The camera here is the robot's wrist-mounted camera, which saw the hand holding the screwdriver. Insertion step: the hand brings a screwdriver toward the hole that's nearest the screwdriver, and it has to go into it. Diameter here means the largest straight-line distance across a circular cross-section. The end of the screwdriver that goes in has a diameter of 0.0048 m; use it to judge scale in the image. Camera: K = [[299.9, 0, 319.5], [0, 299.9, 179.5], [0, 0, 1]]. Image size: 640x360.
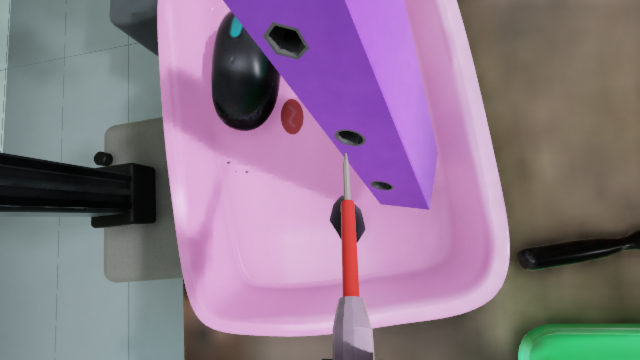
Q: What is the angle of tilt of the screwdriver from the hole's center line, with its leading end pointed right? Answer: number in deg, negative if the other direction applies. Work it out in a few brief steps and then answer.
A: Leading end at [345, 153]
50 mm back along its center line: [350, 285]
If it were straight, that would be at [312, 285]
The difference has a component of 34.9 px right
At about 3.2 px/mm, that's 34.9 / 3.2 = 10.9 mm
Its rear end leans asin(10.9 / 50) = 13° that way, so its leading end points left
So: -13

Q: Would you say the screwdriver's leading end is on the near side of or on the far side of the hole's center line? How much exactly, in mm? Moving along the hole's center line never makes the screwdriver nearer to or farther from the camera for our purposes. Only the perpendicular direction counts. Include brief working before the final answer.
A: Leading end at [345, 153], hole at [350, 138]
Gap along the axis ≈ 5.5 mm
Pushed straight in, it lands at [348, 141]
Its miss has a component of 3.8 px to the far side
Scale that way ≈ 1.2 px/mm
Offset = 3.8 / 1.2 = 3.2 mm
So: far side, 3.2 mm

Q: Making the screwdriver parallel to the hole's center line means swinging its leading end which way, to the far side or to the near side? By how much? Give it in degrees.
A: near side, 16°

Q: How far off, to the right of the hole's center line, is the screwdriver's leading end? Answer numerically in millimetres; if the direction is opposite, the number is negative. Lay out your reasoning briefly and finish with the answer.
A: Leading end at [345, 153], hole at [350, 138]
Gap along the axis ≈ 5.5 mm
Pushed straight in, it lands at [348, 141]
Its miss has a component of 0.3 px left
Scale that way ≈ 2.57 px/mm
Offset = 0.3 / 2.57 = 0.1 mm
So: -0.1
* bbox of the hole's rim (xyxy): [337, 130, 363, 144]
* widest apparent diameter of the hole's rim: 27 px
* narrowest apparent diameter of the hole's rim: 13 px
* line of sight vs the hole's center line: 62°
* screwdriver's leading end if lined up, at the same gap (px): [346, 150]
